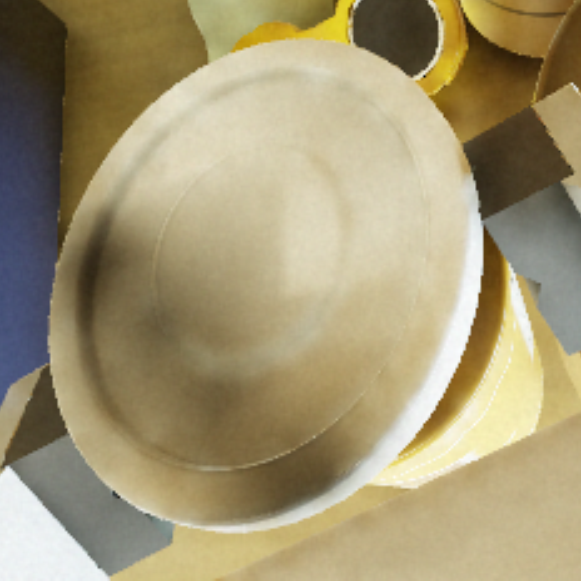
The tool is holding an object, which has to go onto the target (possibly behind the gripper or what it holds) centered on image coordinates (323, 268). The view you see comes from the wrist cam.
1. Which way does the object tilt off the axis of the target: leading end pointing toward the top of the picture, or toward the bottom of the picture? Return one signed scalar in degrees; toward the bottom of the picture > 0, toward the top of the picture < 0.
7
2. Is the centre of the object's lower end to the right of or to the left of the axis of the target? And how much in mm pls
0 mm
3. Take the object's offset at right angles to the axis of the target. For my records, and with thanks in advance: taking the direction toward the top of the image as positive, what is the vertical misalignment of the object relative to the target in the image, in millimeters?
-4 mm
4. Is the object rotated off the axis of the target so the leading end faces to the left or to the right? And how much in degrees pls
Right, 11°
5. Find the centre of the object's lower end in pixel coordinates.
(258, 254)
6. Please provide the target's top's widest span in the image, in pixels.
377 px
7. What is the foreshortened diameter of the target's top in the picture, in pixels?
346 px
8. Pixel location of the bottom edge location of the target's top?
(328, 481)
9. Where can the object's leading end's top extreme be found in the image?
(273, 61)
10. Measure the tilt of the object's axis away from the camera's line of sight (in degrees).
37°
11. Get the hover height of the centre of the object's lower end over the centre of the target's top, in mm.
25 mm
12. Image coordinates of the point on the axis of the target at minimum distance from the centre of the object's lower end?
(263, 214)
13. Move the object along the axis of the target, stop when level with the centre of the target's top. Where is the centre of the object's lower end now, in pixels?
(320, 302)
